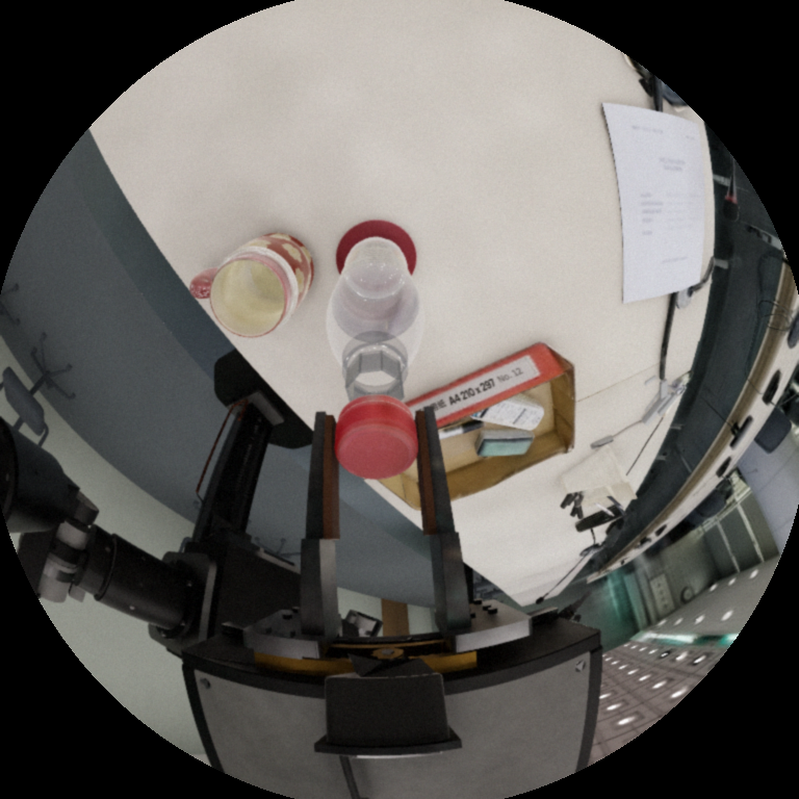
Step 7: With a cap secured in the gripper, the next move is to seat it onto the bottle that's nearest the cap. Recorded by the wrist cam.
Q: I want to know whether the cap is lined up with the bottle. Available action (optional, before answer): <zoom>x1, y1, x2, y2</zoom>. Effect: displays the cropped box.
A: <zoom>280, 330, 450, 500</zoom>
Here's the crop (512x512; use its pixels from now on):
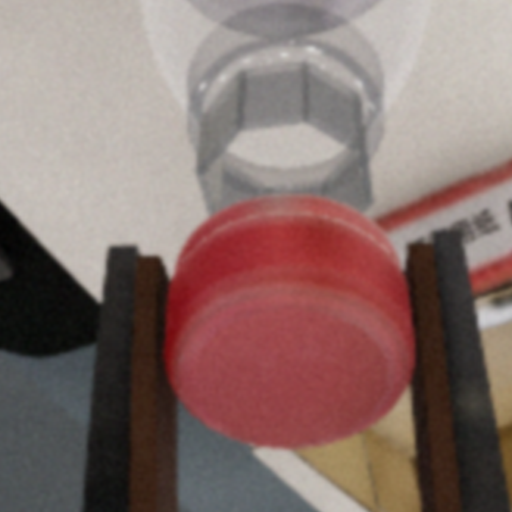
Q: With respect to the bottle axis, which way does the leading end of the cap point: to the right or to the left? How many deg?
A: 0°
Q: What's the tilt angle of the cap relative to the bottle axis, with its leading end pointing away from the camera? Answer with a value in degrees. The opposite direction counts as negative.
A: +6
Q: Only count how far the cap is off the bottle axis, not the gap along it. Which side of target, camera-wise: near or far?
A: Far.
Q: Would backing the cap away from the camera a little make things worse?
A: Yes
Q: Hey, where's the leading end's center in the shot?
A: (288, 285)
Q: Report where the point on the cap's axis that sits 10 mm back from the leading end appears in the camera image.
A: (289, 335)
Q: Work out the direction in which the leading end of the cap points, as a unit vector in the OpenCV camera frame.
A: [-0.08, -0.58, 0.81]
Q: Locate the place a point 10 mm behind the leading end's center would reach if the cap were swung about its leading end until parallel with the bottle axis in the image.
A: (288, 341)
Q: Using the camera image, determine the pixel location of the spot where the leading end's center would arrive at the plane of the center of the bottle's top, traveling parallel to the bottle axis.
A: (287, 213)
